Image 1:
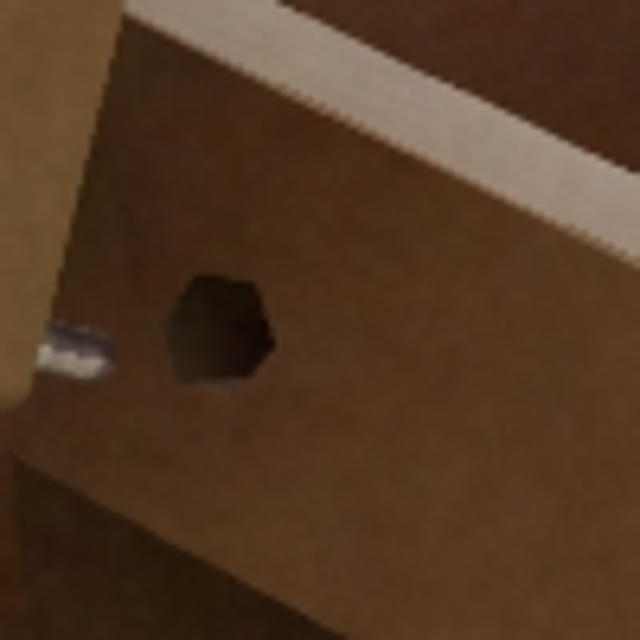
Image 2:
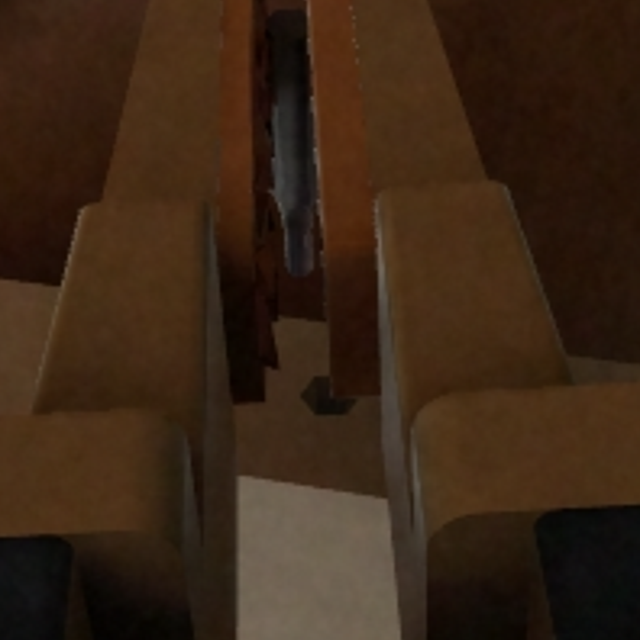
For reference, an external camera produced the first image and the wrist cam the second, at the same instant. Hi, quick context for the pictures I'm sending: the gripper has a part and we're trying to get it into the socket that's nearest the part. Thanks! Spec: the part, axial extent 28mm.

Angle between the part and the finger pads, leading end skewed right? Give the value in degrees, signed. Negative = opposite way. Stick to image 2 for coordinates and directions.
-1
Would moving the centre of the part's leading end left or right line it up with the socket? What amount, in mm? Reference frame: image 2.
right, 2.0 mm
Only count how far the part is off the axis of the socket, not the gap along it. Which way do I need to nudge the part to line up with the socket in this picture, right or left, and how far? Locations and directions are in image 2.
Right, 2.0 mm
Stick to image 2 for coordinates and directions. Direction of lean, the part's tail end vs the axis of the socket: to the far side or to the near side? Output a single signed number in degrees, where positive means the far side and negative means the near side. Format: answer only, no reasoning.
-7
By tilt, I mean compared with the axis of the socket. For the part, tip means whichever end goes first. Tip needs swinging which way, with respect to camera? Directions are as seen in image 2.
Toward the camera.
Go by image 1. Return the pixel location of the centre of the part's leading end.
(94, 359)
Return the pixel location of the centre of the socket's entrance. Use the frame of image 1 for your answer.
(217, 333)
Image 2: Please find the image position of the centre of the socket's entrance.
(330, 394)
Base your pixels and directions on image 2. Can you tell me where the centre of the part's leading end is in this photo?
(299, 270)
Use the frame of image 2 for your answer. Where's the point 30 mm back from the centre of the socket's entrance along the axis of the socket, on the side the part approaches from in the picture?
(315, 136)
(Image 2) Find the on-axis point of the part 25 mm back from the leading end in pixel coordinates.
(290, 54)
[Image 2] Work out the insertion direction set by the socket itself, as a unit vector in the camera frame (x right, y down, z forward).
[0.06, 0.79, 0.62]
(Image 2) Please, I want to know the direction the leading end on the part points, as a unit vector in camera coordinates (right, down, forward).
[0.04, 0.70, 0.71]
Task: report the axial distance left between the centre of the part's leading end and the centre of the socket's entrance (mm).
15.1 mm
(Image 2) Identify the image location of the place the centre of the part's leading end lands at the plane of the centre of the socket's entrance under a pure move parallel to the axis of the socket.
(308, 392)
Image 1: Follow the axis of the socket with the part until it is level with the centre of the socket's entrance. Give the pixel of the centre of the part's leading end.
(256, 352)
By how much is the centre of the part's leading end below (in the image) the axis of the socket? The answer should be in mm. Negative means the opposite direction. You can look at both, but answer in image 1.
0.9
